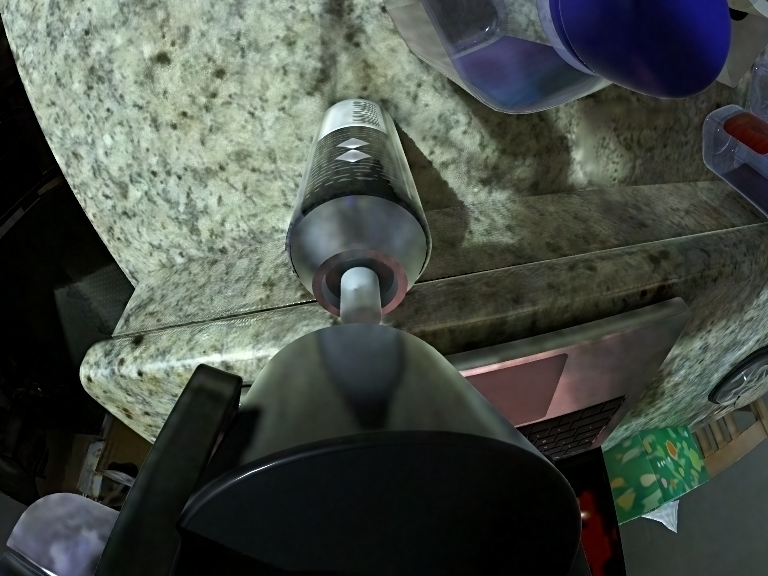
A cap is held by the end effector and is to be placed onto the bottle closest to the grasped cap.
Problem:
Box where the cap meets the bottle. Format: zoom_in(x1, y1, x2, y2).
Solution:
zoom_in(120, 166, 530, 576)
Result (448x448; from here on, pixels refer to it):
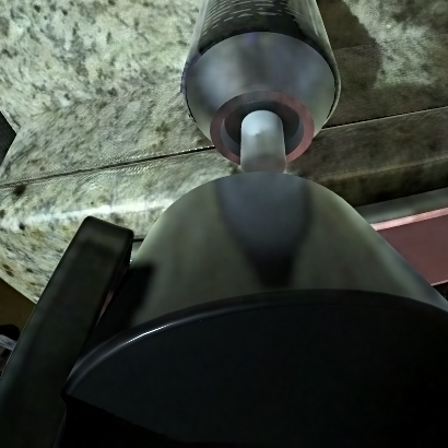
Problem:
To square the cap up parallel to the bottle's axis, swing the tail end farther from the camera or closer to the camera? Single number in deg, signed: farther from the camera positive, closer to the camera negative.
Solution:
37
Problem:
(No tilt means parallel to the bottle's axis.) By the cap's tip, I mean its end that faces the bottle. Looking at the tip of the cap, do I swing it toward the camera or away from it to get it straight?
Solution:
Toward
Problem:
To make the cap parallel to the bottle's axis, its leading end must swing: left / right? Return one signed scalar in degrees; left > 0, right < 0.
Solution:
-3
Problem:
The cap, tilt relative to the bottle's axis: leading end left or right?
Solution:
left
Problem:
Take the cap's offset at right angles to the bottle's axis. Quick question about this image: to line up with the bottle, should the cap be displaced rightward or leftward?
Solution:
It should be displaced rightward.
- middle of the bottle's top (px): [263, 169]
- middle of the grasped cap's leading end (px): [260, 293]
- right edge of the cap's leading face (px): [380, 280]
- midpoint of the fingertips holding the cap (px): [280, 299]
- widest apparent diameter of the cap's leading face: 244 px
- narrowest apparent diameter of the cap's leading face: 211 px
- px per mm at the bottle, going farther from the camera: 2.6
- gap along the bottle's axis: 34.6 mm
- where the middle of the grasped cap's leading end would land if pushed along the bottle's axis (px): [256, 168]
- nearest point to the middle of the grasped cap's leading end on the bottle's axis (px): [269, 293]
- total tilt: 37°
